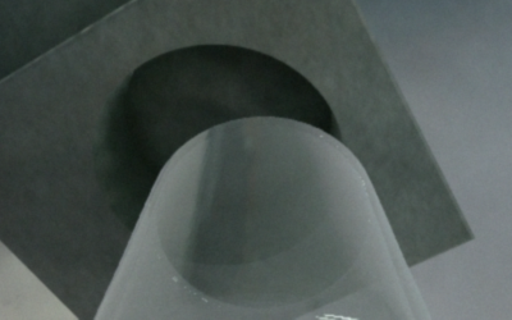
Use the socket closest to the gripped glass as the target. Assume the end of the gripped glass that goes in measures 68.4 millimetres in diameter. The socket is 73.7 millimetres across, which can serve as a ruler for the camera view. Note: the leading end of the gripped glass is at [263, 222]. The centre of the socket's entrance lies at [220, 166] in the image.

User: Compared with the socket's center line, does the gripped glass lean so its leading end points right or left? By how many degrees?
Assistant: left, 1 deg

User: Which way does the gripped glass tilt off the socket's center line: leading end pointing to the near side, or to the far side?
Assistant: far side

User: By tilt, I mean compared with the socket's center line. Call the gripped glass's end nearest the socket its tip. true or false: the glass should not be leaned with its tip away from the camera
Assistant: true

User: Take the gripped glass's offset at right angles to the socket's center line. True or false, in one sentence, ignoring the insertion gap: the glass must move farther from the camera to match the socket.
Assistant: False, it must not move farther from the camera.

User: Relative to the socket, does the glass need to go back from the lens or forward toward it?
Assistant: Forward toward the lens, 15 mm.
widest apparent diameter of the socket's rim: 252 px
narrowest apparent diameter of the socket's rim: 219 px
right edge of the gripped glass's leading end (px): [374, 231]
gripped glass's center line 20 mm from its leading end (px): [264, 264]
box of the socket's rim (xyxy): [92, 44, 344, 265]
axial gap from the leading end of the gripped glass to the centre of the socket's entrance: 5 mm
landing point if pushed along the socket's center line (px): [264, 212]
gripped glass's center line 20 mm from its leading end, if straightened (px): [262, 267]
